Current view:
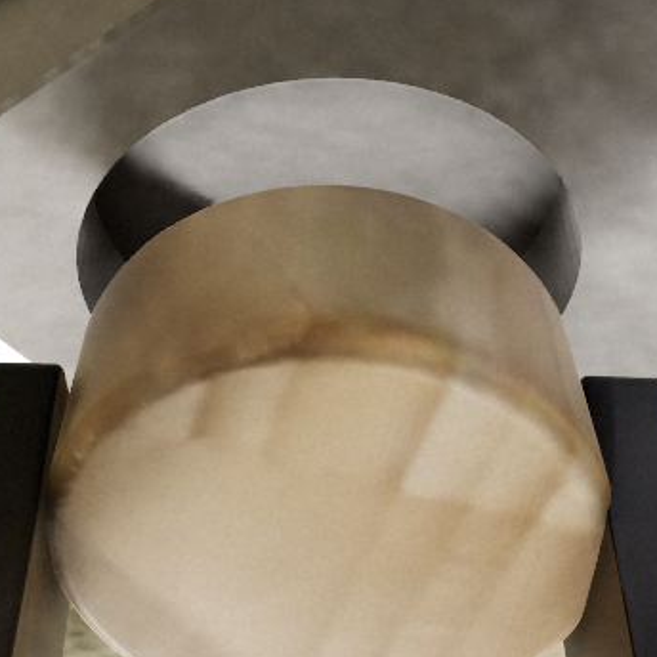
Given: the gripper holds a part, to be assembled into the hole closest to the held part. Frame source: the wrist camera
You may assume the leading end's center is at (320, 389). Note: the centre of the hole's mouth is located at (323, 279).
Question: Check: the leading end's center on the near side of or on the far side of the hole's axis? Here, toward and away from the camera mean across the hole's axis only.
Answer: far side

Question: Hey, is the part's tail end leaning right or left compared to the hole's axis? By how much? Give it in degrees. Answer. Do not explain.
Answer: left, 1 degree

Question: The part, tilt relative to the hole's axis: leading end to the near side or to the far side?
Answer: far side

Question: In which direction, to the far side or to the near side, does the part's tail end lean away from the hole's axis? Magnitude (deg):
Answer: near side, 12 degrees

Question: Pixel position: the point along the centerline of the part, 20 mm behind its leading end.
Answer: (321, 536)

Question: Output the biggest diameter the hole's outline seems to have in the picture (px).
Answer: 504 px

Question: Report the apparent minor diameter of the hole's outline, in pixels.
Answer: 346 px

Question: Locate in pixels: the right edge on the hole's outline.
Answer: (579, 272)

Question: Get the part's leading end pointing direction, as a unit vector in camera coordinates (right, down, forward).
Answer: [0.08, -0.60, 0.80]

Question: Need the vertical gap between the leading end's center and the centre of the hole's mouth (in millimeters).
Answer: 13.1 mm

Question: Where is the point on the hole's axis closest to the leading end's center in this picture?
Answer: (326, 374)

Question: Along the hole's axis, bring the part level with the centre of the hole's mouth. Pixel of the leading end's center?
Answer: (318, 294)

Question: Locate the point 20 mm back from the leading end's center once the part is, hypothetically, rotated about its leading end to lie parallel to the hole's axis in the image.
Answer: (324, 563)
